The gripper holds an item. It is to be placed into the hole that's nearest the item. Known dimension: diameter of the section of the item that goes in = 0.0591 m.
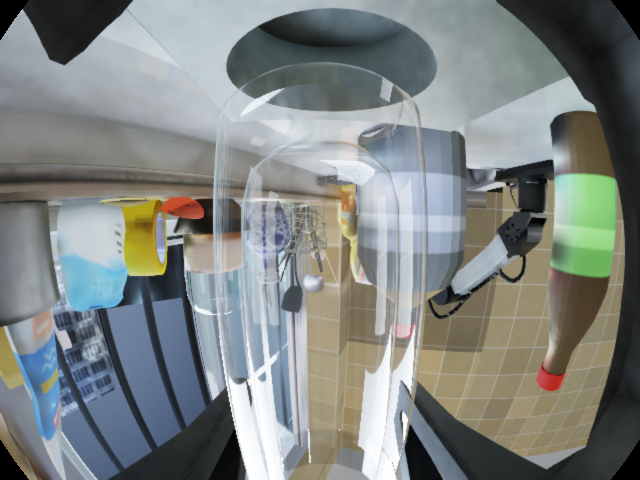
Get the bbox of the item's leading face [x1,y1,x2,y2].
[230, 58, 408, 141]
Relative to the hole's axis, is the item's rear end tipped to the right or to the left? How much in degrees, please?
1° right
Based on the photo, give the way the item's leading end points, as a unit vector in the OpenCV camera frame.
[-0.01, -1.00, -0.02]
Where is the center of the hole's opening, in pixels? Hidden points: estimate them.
(331, 76)
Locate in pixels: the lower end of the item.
(319, 111)
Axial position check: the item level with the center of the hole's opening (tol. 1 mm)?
no
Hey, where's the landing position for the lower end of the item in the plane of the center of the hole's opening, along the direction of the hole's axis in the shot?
(319, 82)
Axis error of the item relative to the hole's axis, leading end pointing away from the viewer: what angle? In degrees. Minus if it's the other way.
6
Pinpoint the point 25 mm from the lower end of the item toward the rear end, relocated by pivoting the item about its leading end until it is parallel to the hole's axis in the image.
(318, 191)
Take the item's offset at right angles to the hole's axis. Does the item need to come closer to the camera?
Yes.
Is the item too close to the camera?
No.
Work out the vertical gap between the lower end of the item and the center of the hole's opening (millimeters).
11
